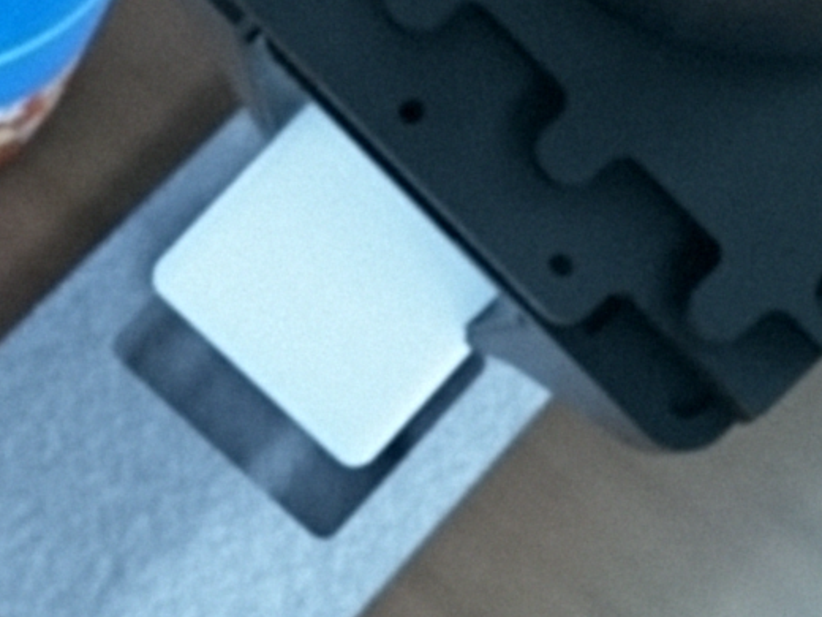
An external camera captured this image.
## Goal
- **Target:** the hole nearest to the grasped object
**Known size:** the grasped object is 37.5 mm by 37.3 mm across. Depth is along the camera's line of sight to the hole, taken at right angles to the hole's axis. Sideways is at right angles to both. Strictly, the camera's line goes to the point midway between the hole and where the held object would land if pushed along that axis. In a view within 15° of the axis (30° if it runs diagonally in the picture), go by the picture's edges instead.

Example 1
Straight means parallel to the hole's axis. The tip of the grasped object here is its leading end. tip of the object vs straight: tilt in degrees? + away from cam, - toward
+4.5°

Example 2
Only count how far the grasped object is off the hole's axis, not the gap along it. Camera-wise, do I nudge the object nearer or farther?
nearer

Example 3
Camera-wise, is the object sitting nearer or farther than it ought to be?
farther

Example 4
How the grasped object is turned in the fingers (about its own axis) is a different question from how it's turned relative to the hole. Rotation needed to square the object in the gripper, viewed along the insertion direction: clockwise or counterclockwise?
Clockwise
